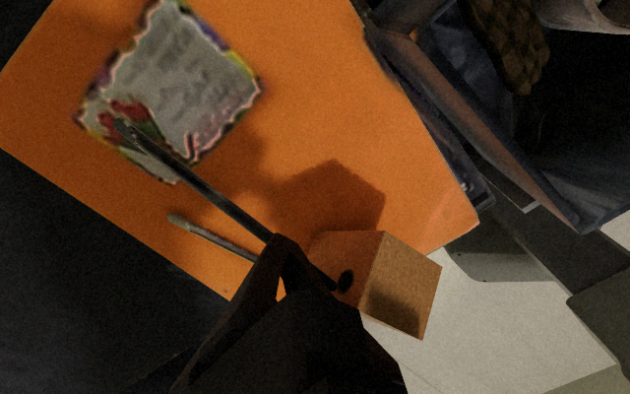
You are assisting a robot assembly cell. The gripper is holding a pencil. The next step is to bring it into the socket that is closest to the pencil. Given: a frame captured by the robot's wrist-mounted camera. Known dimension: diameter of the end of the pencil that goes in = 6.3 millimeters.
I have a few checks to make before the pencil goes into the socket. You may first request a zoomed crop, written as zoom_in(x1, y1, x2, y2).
zoom_in(280, 240, 380, 340)
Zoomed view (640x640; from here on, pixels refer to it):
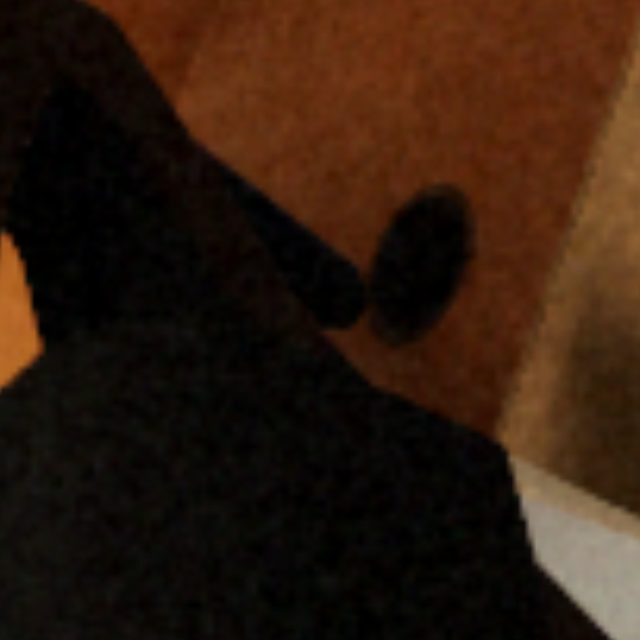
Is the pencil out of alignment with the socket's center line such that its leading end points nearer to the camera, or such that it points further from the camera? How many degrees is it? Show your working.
If it were straight, the pencil would be seen about 57° from end-on
It's seen about 68° from end-on
Its tail end leans 68 - 57 = 11° further from the camera, so its leading end points nearer to the camera
=> Nearer, 11°
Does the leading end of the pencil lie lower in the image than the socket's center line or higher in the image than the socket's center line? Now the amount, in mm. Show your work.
Leading end at x=355, y=311, socket at x=418, y=263
Gap along the axis ≈ 2.4 mm
Pushed straight in, it lands at x=377, y=322
Its miss has a component of 71.5 px toward the bottom of the picture
Scale that way ≈ 12.41 px/mm
Offset = 71.5 / 12.41 = 5.8 mm
=> Lower, 5.8 mm
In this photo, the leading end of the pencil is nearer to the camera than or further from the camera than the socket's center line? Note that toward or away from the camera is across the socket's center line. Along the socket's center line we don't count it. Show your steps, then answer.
Leading end at x=355, y=311, socket at x=418, y=263
Gap along the axis ≈ 2.4 mm
Pushed straight in, it lands at x=377, y=322
Its miss has a component of 13.6 px further from the camera
Scale that way ≈ 6.88 px/mm
Offset = 13.6 / 6.88 = 2.0 mm
=> Further
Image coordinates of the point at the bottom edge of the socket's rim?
x=388, y=331
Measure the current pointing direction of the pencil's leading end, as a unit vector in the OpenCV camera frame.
[0.77, 0.62, 0.15]
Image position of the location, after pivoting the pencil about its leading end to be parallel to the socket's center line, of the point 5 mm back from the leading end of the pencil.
x=309, y=288
